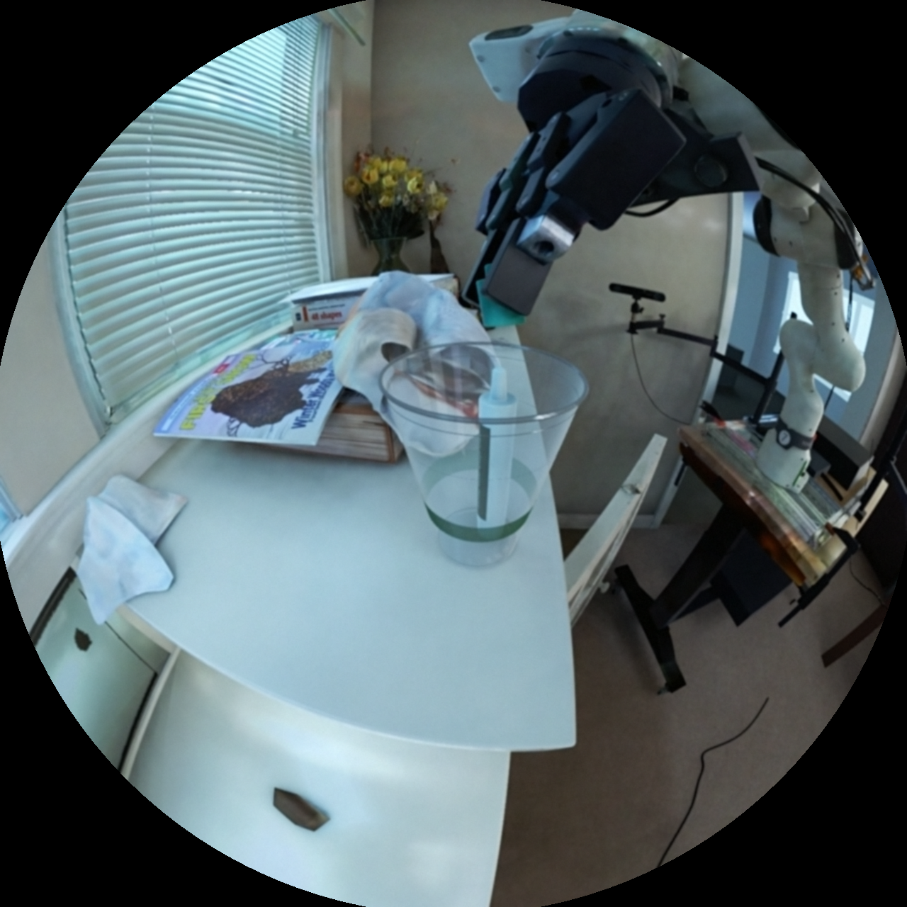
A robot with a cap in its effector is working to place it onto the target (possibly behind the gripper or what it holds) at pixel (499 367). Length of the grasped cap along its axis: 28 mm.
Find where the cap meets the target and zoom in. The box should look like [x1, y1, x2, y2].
[440, 290, 540, 390]
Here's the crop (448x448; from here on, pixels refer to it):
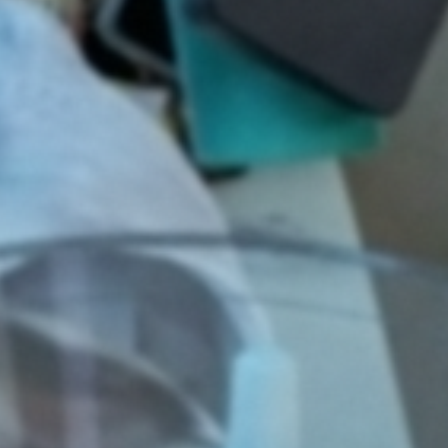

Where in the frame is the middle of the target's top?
(266, 348)

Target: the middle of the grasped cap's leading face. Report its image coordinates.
(290, 158)

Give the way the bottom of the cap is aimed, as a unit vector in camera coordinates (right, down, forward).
[0.14, 0.90, 0.41]

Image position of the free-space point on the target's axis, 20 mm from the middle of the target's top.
(274, 155)

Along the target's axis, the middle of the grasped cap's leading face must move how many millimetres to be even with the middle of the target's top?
19.1 mm

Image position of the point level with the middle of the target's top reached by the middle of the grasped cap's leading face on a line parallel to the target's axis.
(282, 338)

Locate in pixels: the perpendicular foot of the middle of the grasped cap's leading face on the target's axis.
(274, 164)

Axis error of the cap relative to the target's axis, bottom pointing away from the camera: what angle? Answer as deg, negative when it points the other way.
-10

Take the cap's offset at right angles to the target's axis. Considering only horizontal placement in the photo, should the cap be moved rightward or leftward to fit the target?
It should be moved leftward.

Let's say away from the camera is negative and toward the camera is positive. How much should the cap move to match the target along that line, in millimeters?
+3.4 mm

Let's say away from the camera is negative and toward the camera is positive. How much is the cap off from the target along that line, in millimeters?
-3.4 mm

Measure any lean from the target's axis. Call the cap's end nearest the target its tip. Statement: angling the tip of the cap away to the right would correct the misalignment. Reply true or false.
false

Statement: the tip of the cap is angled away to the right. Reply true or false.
true
